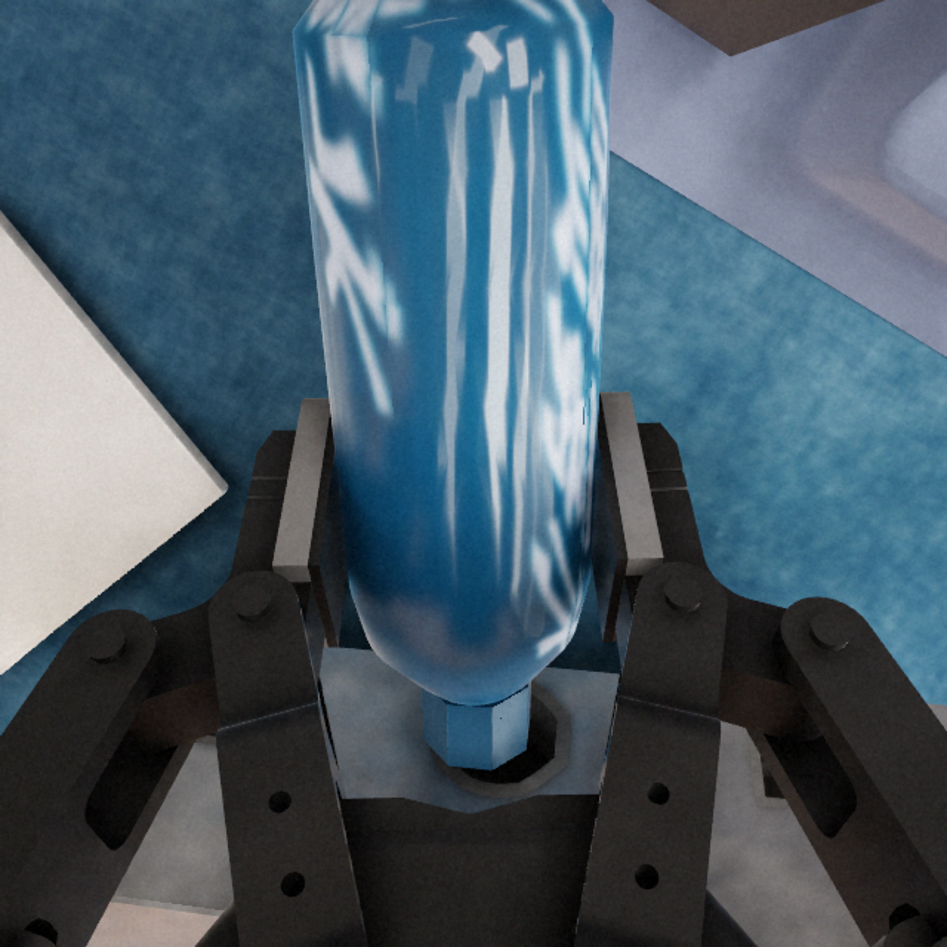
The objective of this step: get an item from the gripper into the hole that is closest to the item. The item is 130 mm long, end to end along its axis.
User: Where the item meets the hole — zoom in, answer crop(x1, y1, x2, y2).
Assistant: crop(90, 387, 650, 947)
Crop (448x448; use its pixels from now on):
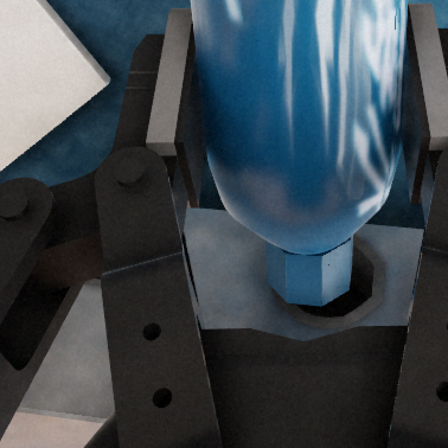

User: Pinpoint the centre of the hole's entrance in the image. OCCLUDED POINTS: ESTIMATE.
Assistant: (329, 276)

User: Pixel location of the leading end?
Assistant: (310, 273)

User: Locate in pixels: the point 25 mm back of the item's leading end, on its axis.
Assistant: (307, 194)

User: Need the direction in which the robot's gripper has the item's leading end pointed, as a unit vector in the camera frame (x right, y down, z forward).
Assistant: [0.02, 0.87, 0.49]

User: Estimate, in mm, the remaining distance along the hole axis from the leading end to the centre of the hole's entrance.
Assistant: 1.8 mm

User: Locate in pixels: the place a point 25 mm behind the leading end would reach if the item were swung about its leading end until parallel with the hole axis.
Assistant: (308, 206)

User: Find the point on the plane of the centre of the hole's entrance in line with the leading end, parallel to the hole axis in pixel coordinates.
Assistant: (310, 278)

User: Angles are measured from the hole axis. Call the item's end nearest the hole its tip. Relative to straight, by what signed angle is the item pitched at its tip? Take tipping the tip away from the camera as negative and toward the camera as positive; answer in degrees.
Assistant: +9.0°

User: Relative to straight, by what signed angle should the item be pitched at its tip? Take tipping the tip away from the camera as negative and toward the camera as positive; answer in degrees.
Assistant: -9.0°

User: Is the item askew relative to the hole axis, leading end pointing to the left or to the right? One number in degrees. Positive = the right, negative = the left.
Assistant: 0.0

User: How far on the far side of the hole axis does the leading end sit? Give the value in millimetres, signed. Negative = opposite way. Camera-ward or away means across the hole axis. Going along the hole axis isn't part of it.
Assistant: -0.5

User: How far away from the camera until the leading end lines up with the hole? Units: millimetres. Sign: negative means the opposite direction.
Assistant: 0.5

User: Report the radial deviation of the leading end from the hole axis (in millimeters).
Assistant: 4.7 mm
